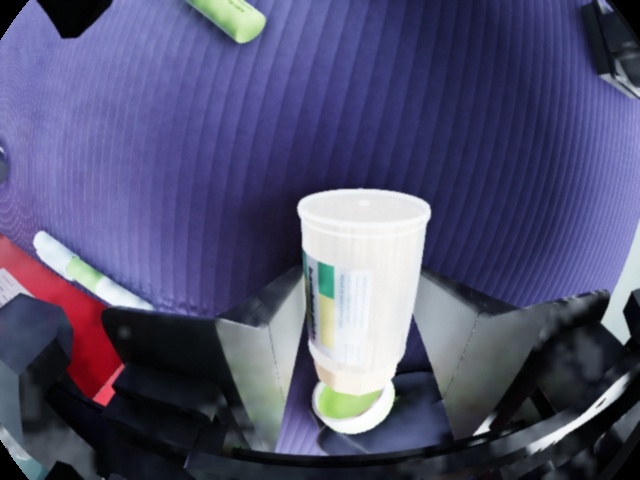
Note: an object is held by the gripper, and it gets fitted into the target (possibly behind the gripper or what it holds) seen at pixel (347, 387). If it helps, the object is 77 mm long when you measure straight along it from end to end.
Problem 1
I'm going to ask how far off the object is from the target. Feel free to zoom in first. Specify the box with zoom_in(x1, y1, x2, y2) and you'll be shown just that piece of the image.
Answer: zoom_in(190, 150, 510, 470)
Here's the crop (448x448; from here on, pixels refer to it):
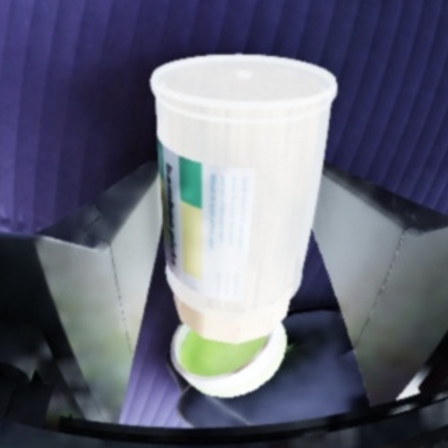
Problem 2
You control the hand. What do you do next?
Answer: Swing the object's back end 22.6° left and 14.9° away from the camera, pivoting on its leading end. Shift the object 11 mm left and 8 mm away from the camera. Then push it straight in.
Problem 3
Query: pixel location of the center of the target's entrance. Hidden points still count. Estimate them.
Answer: (220, 332)
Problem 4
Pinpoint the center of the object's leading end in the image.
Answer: (231, 297)
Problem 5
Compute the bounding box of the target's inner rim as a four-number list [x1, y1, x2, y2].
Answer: [174, 294, 269, 376]
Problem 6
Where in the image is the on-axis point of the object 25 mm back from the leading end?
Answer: (236, 243)
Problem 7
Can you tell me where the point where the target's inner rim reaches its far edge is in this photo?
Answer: (202, 305)
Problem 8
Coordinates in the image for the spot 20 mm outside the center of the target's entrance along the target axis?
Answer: (197, 302)
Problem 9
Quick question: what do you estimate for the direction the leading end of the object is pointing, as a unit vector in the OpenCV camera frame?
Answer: [0.03, 0.92, 0.38]
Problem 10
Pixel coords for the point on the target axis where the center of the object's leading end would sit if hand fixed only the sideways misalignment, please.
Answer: (197, 301)
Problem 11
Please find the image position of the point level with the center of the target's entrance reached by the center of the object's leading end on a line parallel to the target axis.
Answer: (253, 329)
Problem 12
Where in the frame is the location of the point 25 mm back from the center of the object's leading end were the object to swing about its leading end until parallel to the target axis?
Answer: (199, 247)
